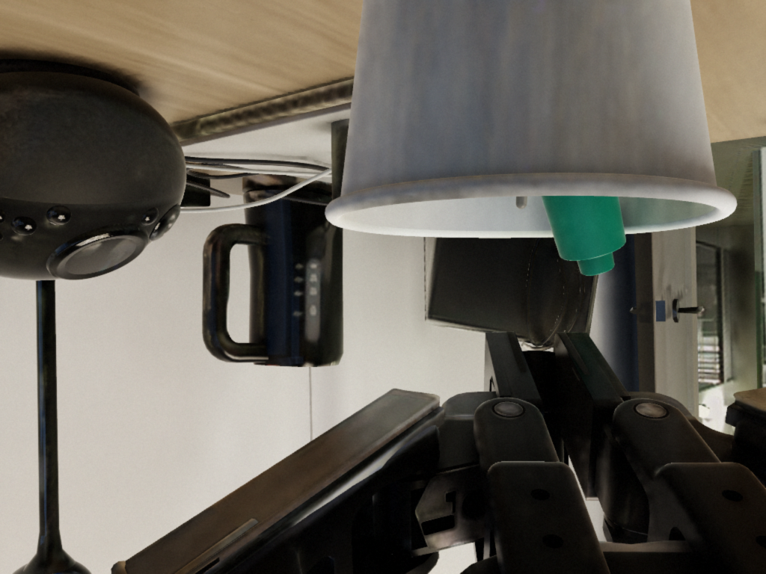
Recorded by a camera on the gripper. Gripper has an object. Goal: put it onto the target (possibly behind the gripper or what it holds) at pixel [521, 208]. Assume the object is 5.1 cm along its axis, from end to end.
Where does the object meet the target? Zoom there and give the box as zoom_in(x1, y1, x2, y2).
zoom_in(430, 140, 670, 380)
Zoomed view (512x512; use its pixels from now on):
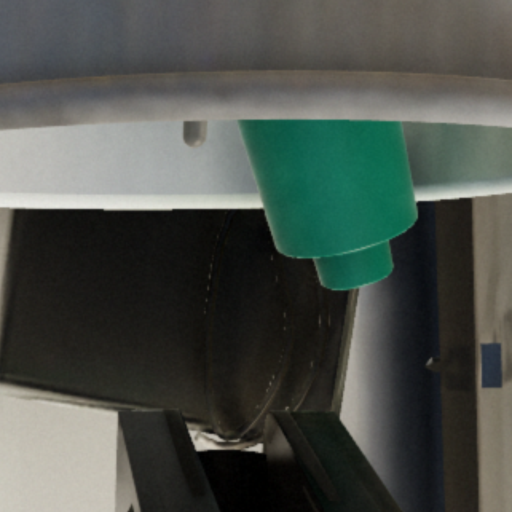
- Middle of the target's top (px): (195, 146)
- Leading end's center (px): (216, 461)
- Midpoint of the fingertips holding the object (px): (220, 487)
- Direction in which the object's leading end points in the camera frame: [0.01, -0.95, 0.31]
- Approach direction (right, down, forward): [-0.02, -1.00, 0.01]
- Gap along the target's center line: 35.0 mm
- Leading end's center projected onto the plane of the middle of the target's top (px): (211, 150)

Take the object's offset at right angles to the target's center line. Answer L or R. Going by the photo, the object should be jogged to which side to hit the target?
L

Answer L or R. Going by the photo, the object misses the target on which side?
R

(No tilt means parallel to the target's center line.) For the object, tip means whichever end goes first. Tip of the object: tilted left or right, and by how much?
Left by 2°

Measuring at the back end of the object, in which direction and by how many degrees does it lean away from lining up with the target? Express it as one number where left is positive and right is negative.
-2°

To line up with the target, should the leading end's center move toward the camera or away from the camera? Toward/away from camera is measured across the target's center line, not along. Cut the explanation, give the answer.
Toward

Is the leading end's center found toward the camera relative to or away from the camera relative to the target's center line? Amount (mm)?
Away, 4.3 mm

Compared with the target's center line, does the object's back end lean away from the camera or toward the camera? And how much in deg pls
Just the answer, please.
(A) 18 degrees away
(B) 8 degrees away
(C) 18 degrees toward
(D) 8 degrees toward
C
